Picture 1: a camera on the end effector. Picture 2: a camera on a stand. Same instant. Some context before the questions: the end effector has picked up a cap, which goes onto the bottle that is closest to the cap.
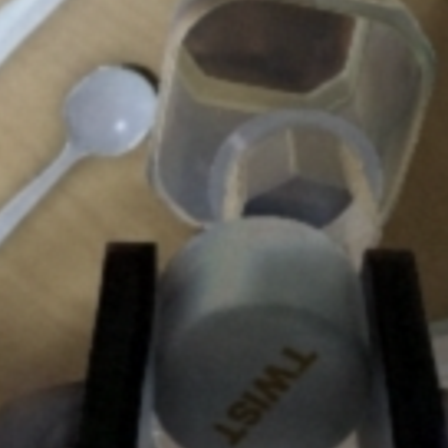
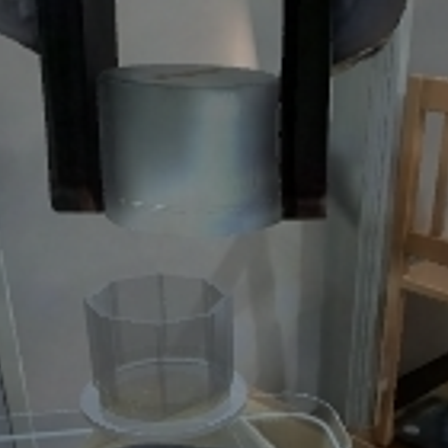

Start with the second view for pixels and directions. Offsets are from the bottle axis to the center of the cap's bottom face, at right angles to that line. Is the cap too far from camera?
Yes

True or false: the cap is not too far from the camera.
False

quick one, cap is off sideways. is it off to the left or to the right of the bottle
to the right

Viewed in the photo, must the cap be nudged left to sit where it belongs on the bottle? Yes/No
Yes

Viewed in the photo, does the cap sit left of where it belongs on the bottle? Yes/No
No
